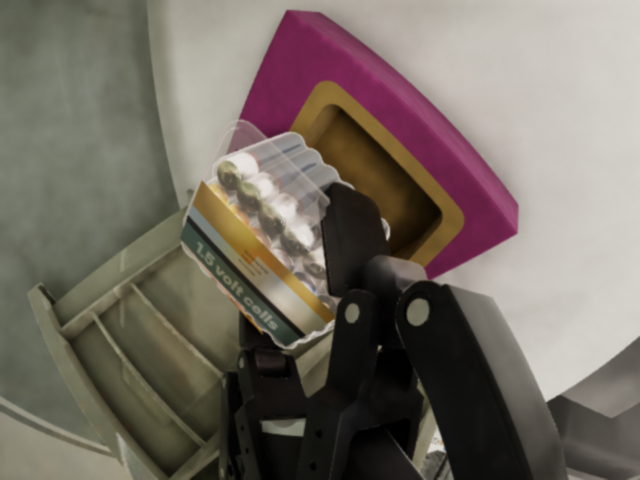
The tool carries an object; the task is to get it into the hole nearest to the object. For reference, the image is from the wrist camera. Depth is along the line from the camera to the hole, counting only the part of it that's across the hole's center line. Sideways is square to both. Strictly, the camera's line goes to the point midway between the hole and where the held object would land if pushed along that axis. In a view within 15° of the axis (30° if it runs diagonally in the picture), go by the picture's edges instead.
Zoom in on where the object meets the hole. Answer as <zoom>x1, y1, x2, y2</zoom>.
<zoom>170, 30, 540, 400</zoom>
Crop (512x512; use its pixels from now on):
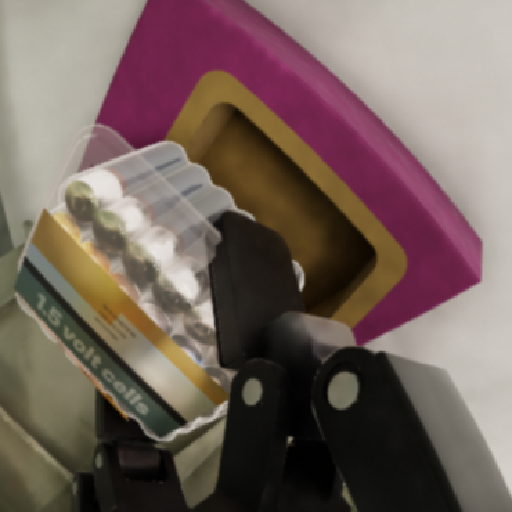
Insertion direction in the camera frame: [0.55, -0.54, 0.63]
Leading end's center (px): (195, 262)
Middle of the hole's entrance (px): (253, 239)
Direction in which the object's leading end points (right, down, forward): [0.43, -0.48, 0.76]
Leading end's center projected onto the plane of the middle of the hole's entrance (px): (213, 246)
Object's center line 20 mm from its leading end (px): (163, 292)
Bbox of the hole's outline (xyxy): [149, 103, 375, 344]
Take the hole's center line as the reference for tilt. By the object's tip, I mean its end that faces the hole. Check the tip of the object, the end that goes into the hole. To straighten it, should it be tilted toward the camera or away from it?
Toward the camera
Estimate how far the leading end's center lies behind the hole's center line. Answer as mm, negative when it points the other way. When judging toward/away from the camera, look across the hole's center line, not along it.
15.7
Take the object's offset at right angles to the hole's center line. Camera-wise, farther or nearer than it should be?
Farther
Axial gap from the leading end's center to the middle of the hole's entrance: 10.7 mm
